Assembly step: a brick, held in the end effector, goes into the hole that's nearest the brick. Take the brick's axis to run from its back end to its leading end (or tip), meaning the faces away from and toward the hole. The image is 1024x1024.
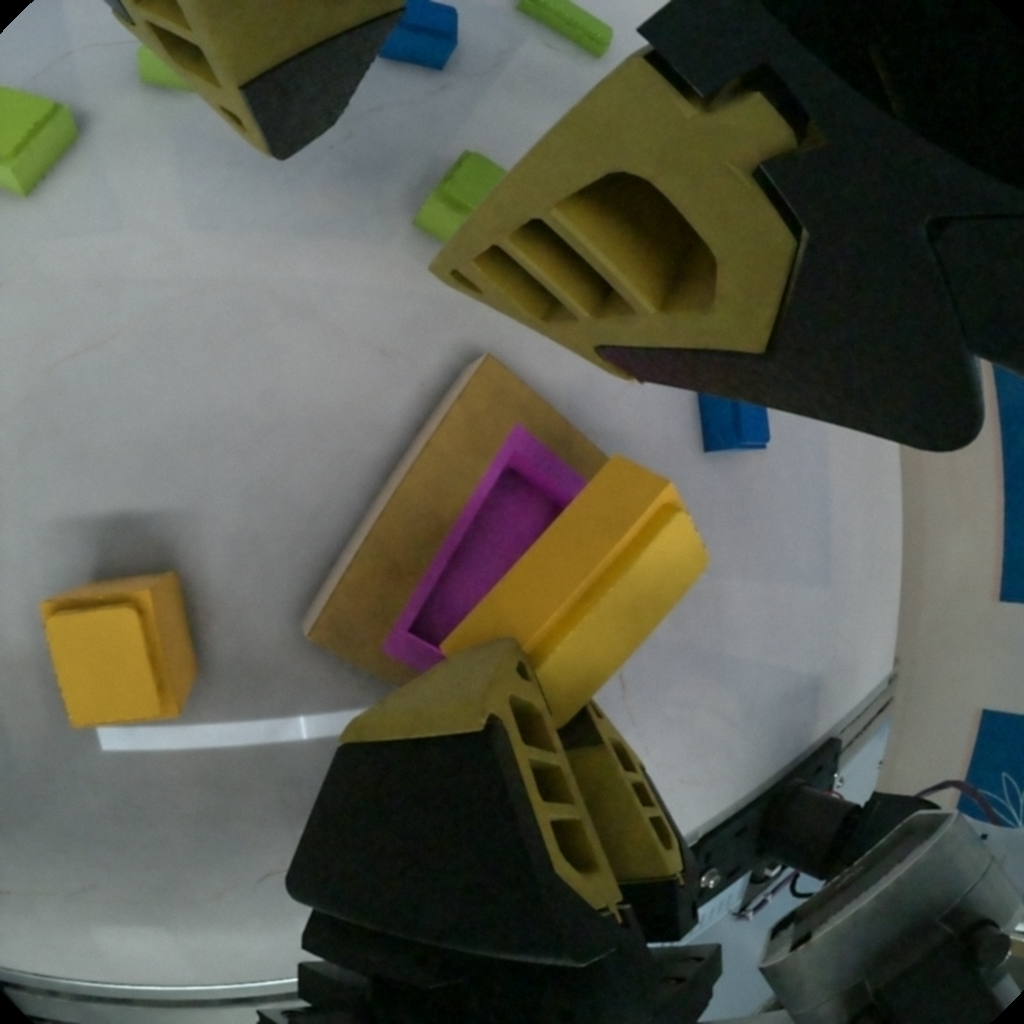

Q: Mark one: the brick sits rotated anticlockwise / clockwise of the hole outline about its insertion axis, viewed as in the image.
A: clockwise
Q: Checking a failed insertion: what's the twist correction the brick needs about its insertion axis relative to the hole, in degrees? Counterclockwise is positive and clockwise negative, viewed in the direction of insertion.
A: 4°
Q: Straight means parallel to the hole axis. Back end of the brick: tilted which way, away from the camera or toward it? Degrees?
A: Away from the camera, 10°
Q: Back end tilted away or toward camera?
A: away
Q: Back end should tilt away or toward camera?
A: toward
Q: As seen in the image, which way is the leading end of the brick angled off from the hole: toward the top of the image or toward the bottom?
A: top
